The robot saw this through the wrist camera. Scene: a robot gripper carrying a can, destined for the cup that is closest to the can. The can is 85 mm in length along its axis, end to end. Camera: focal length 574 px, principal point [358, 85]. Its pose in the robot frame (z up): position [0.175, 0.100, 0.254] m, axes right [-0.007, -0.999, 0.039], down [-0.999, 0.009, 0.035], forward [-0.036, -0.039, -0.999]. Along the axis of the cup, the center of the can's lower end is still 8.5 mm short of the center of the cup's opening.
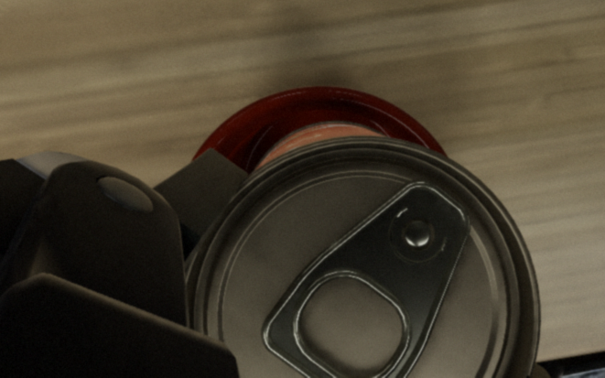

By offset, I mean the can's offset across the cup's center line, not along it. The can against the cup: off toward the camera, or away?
toward the camera
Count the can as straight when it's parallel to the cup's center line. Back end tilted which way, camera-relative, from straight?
Toward the camera.
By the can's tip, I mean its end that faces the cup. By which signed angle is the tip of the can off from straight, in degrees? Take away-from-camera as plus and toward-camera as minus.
+4°
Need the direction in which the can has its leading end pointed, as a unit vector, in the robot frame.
[-0.07, 0.05, -1.00]
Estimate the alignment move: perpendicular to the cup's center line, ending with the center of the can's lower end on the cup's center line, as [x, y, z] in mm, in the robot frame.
[-9.6, 4.4, 0.0]
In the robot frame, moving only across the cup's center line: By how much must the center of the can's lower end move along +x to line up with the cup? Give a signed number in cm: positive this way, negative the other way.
-0.96
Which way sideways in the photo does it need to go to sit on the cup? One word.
left
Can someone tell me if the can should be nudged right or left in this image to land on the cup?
It should be nudged left.
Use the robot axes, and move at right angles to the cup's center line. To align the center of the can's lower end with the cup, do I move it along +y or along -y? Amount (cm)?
0.44 cm +y
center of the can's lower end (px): [335, 212]
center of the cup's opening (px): [321, 236]
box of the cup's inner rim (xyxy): [184, 102, 455, 368]
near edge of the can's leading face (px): [339, 120]
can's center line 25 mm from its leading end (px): [340, 230]
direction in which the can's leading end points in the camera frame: [-0.09, 0.03, 1.00]
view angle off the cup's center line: 17 deg
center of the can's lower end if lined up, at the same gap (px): [320, 244]
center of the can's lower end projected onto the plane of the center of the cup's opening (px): [335, 205]
